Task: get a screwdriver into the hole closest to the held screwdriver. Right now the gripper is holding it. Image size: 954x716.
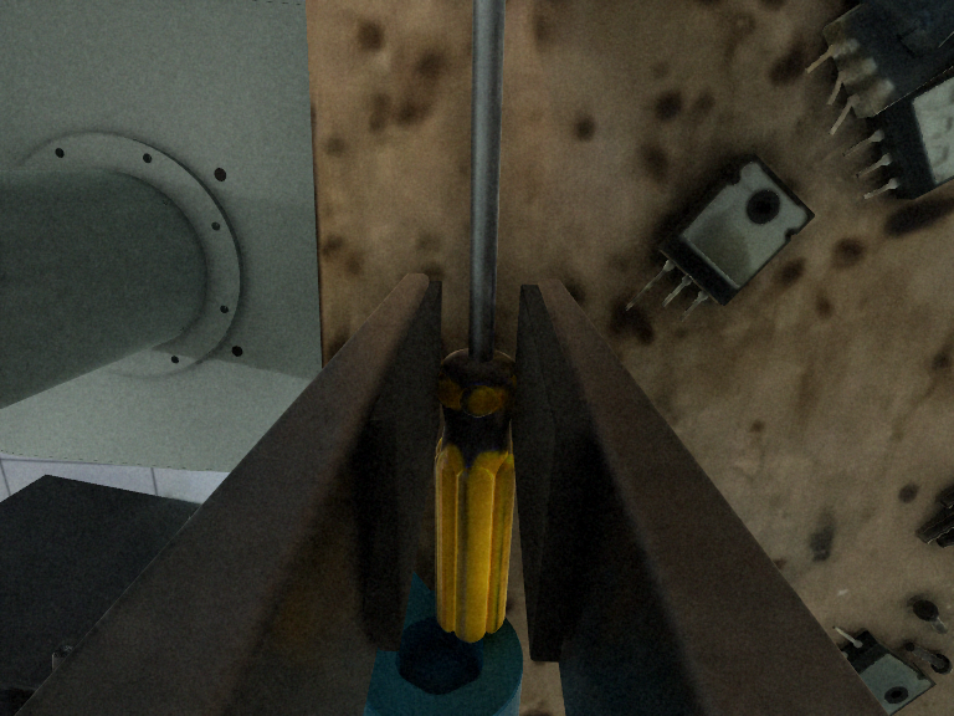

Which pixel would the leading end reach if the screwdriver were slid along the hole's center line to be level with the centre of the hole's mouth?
(470, 617)
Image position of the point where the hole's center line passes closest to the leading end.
(440, 648)
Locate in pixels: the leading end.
(470, 614)
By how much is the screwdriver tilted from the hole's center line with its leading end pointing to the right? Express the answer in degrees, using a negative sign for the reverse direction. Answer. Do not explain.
0.8
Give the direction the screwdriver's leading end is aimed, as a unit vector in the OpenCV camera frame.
[-0.03, 0.90, 0.43]
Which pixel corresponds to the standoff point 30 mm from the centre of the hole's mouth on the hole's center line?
(442, 539)
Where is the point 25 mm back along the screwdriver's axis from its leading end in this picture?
(472, 536)
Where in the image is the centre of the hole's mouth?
(440, 651)
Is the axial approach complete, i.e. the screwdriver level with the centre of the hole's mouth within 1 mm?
Yes
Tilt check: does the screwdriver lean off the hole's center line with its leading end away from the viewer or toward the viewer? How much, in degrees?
6.8 degrees away
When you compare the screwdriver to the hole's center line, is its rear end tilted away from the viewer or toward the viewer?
Toward
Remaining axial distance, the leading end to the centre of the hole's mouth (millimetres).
0.9 mm
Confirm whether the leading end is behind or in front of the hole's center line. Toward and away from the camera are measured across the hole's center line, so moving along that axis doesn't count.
Behind
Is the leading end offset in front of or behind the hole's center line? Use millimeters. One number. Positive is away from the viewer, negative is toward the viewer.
9.5
